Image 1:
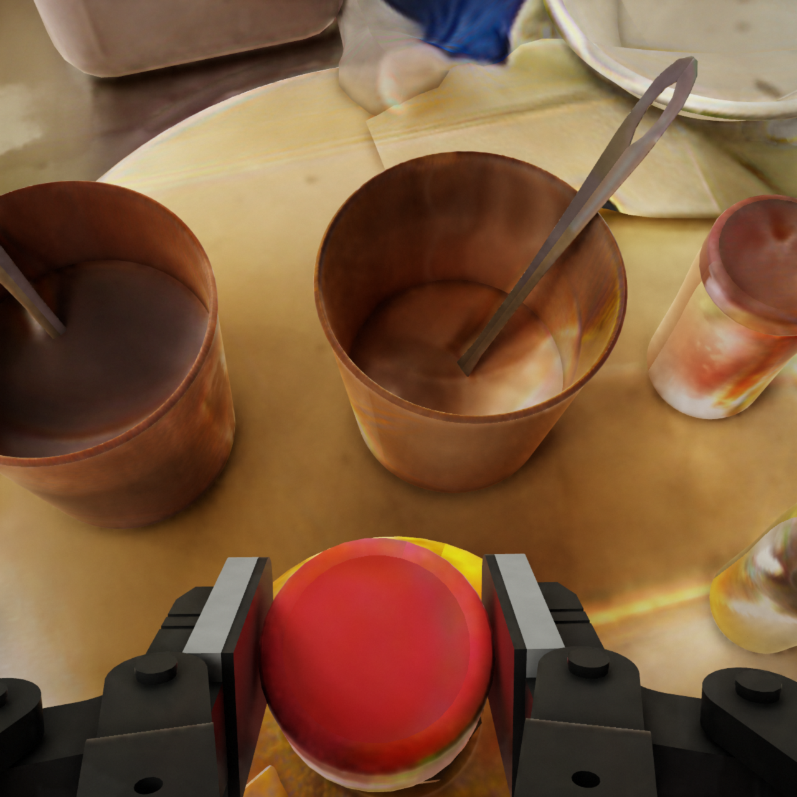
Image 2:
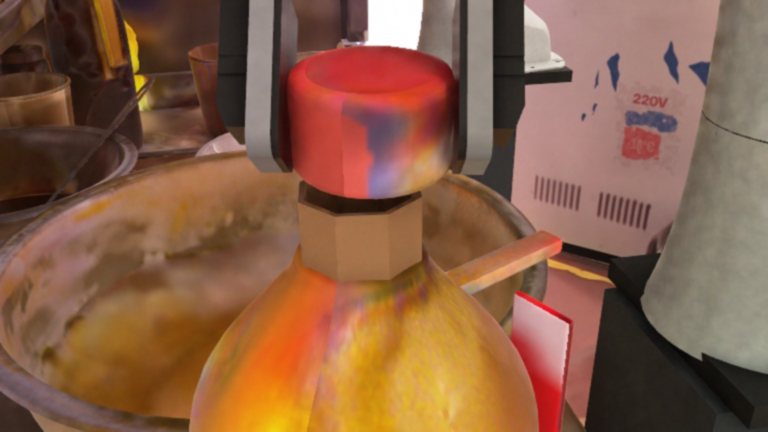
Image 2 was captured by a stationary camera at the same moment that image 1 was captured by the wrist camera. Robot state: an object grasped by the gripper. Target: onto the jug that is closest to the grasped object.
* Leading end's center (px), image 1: (378, 678)
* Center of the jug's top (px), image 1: (398, 697)
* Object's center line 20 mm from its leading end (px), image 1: (377, 647)
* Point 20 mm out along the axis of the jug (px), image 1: (399, 683)
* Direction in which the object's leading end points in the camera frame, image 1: [-0.01, 0.50, 0.87]
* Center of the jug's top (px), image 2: (358, 188)
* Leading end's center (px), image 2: (372, 161)
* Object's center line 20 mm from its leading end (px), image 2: (370, 77)
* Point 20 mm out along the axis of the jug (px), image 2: (356, 105)
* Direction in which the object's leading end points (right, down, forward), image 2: [0.01, 0.85, 0.53]
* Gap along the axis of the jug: 7.7 mm
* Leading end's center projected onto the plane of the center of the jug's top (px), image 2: (372, 192)
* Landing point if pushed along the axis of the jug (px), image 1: (379, 684)
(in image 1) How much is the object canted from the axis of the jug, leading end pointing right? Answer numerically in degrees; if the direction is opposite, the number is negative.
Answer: 0
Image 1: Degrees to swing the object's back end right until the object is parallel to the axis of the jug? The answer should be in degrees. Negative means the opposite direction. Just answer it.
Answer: 0
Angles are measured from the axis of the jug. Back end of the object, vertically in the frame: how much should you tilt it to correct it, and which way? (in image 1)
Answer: 6°, down
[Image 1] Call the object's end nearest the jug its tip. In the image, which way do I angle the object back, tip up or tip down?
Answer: Tip up
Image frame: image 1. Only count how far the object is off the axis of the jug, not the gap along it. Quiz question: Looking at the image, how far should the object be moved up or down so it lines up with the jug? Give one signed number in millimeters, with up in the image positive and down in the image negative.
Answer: -2.2 mm
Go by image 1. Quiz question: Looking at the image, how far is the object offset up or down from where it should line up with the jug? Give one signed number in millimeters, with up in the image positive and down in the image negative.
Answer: +2.2 mm
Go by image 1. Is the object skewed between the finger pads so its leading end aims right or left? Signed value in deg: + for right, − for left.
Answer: 0
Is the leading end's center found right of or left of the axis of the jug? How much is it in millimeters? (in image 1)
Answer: Left, 3.4 mm
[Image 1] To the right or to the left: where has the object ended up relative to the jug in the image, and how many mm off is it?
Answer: To the left, 3.4 mm
